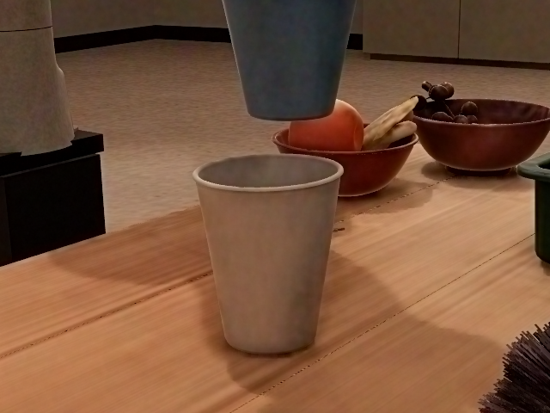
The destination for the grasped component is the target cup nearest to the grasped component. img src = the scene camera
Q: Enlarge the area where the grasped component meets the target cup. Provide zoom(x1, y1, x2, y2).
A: zoom(110, 0, 410, 300)
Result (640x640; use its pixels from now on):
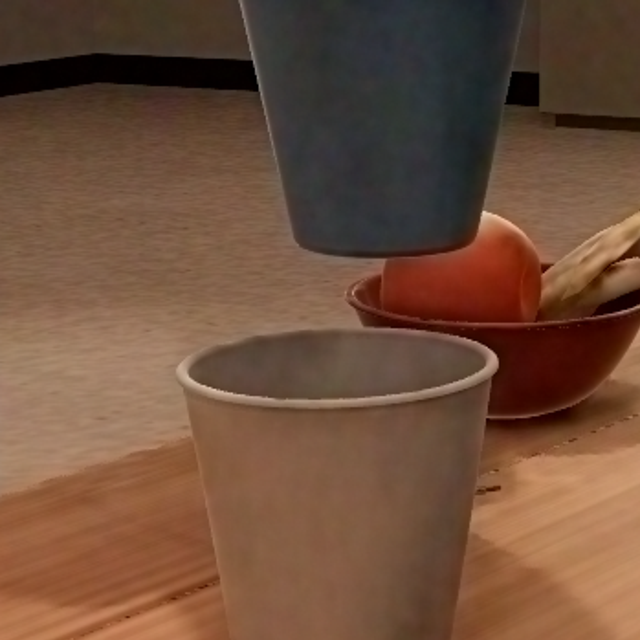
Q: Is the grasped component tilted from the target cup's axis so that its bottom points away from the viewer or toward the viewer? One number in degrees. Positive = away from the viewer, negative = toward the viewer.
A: -0.5
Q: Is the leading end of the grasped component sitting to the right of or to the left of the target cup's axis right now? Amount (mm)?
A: right, 14 mm
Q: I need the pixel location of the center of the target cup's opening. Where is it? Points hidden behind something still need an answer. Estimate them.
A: (337, 362)
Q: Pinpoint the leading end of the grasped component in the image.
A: (385, 244)
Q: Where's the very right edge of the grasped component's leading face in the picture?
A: (474, 243)
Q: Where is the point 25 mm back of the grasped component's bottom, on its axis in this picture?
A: (384, 156)
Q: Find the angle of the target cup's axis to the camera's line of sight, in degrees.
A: 76.1°
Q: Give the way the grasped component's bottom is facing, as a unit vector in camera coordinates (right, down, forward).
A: [0.02, 0.96, 0.27]
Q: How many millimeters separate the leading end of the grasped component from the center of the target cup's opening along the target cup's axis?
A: 34 mm
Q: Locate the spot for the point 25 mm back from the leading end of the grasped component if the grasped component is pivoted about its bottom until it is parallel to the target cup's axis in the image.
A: (384, 156)
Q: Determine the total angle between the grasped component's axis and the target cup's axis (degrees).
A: 0.5°
